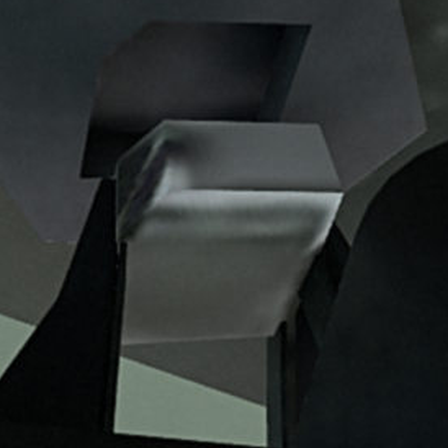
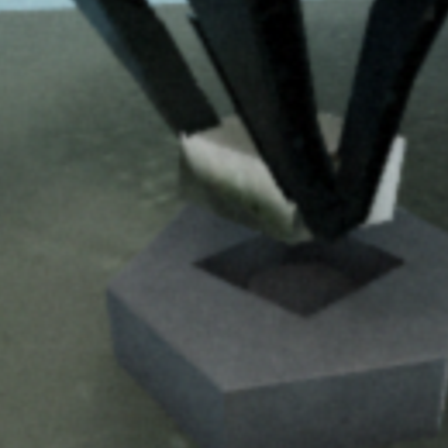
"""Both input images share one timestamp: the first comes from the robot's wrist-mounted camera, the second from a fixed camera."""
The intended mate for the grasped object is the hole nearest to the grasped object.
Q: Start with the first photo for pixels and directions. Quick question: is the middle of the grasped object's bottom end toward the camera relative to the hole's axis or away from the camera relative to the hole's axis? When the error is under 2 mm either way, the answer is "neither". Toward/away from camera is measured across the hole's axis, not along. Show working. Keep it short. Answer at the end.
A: The first photo: leading end at (201, 208), hole at (187, 106)
The second photo: leading end at (286, 208), hole at (300, 263)
Let g be the gap along the axis, d the offset away from the first photo's camera, and s the offset to the right in the first photo
s ≈ 0.5 mm
In the first photo it looks 18.0 mm out along the axis: 0.65 g + 0.76 d = 18.0
In the second photo it looks 12.8 mm out along the axis: 0.83 g - 0.47 d - 0.3 s = 12.8
Solving: g = 19.5 mm, d = 7.0 mm
=> Away
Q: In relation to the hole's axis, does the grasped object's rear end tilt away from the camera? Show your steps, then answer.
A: If it were straight, the grasped object would be seen about 47° from end-on
It's seen about 36° from end-on
Its rear end leans 47 - 36 = 11° toward the camera, so its leading end points away from the camera
=> No
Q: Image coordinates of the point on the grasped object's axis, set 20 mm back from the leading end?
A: (210, 283)
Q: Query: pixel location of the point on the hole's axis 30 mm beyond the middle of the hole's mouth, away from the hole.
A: (200, 226)
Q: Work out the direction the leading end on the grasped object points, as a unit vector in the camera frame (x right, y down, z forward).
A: [-0.06, -0.53, 0.84]
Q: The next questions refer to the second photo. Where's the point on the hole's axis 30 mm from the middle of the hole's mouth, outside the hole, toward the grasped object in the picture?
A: (301, 158)
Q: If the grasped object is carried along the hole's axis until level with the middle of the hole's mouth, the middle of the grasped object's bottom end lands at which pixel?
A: (286, 276)
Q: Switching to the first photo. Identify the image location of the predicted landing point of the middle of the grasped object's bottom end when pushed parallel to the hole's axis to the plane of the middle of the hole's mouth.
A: (193, 134)
